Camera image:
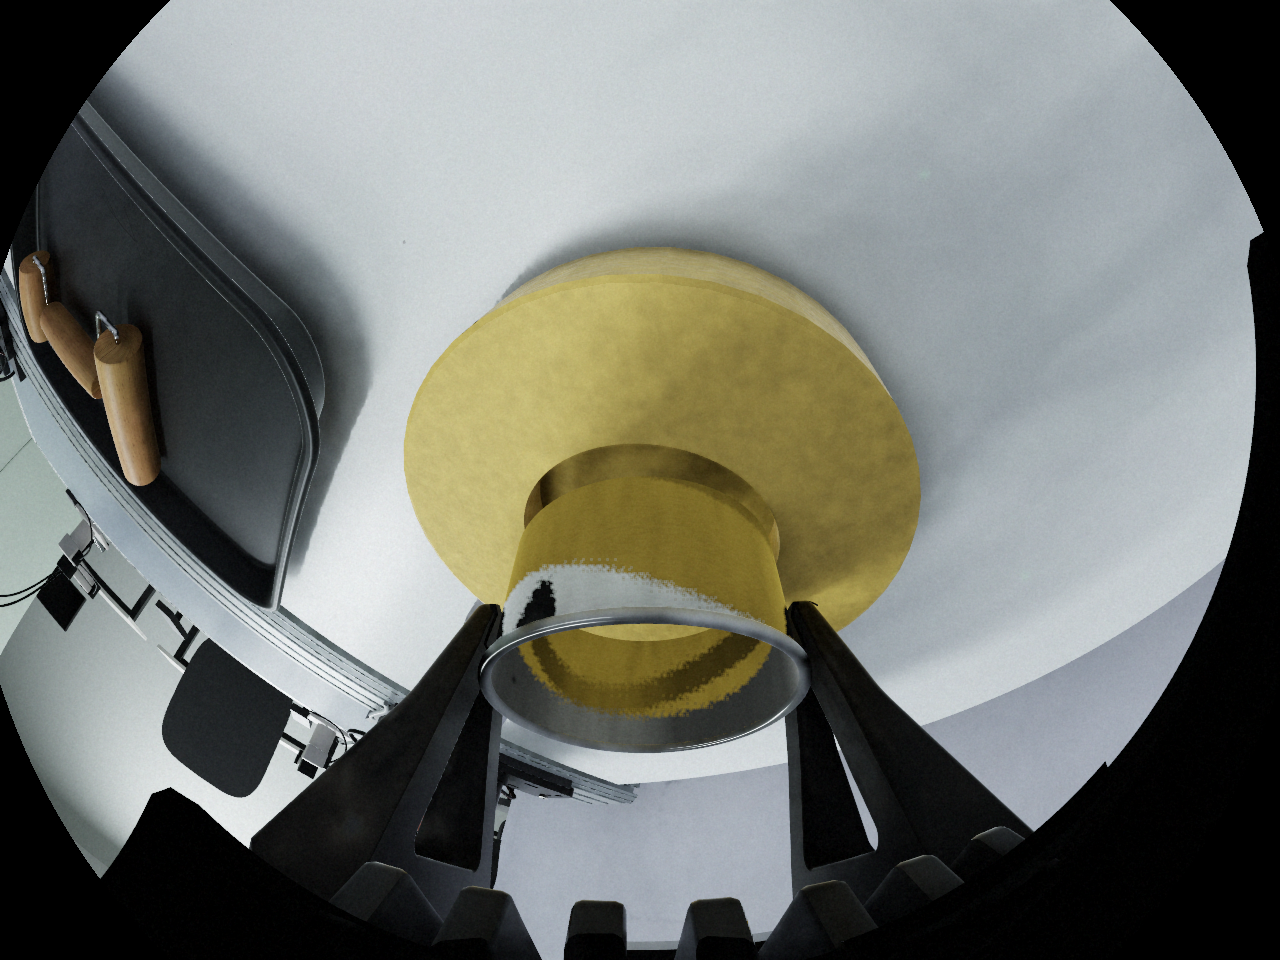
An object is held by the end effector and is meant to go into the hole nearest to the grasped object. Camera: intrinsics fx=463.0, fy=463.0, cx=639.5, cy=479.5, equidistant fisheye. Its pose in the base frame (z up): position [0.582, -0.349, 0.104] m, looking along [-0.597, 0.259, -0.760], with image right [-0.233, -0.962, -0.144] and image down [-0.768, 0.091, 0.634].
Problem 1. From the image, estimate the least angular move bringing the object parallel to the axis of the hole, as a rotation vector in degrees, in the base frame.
[-8, 1, 0]

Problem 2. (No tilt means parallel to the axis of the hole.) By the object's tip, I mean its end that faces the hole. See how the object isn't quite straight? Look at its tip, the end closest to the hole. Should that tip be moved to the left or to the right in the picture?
Right

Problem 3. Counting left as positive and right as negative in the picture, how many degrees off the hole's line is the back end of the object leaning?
-8°

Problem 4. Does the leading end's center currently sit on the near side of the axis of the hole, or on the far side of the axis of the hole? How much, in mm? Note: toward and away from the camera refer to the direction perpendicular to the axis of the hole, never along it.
far side, 4.0 mm

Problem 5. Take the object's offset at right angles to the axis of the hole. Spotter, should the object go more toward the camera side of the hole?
Yes

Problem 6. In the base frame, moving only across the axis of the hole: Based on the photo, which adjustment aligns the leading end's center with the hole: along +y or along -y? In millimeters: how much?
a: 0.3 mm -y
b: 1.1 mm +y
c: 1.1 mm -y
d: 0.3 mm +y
c

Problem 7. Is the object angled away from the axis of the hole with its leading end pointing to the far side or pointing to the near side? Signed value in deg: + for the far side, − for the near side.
1

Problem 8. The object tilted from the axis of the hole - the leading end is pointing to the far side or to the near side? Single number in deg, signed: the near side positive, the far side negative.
-1

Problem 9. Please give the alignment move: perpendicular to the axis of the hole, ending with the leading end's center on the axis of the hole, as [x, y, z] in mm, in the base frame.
[3.8, -1.1, 0.0]

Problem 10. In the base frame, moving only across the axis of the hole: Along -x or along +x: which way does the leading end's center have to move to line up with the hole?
+x

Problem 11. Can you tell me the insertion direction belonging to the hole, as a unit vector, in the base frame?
[0.00, 0.00, -1.00]
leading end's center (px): (644, 576)
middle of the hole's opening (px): (648, 550)
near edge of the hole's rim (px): (666, 446)
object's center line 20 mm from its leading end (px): (644, 643)
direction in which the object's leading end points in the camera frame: [0.00, -0.63, 0.77]
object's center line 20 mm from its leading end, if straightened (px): (632, 643)
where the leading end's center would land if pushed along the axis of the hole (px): (647, 560)
